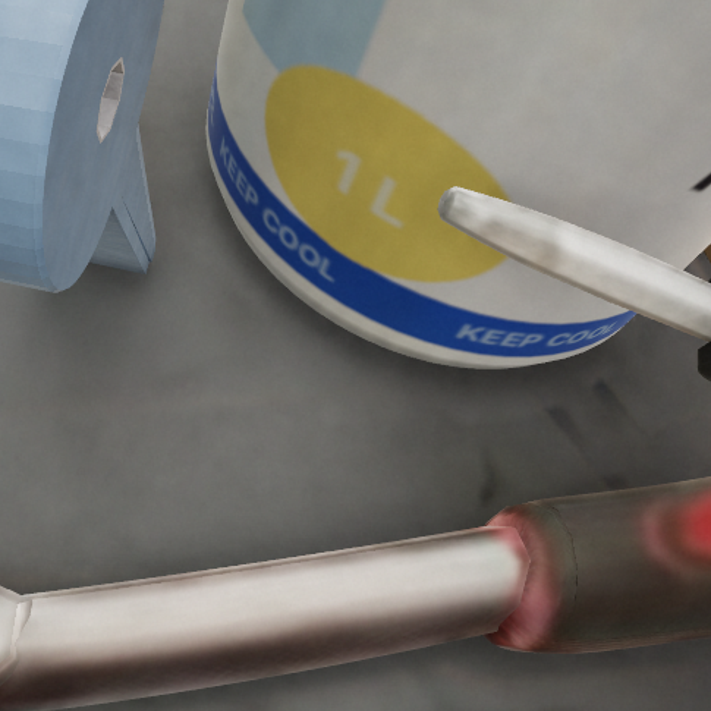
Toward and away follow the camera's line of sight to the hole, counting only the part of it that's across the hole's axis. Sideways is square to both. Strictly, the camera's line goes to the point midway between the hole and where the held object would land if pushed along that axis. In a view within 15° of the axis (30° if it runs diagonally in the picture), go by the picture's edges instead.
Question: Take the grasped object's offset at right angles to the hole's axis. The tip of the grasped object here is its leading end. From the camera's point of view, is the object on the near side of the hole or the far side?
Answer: The far side.
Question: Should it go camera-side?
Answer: Yes.
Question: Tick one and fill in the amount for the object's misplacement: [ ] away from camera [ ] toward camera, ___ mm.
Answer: Away from camera, 1.2 mm
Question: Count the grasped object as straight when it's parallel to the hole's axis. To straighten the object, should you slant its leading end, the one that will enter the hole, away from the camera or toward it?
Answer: away
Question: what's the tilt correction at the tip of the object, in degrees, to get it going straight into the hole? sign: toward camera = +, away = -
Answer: -8.1°
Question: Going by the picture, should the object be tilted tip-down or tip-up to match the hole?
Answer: tip-down
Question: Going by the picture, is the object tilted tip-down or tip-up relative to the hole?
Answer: tip-up
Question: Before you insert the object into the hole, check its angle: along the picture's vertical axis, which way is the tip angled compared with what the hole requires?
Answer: Up
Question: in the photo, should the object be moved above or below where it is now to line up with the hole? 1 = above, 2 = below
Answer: 1
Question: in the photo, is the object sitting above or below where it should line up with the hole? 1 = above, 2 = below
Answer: 2
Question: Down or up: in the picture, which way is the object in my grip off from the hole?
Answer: down
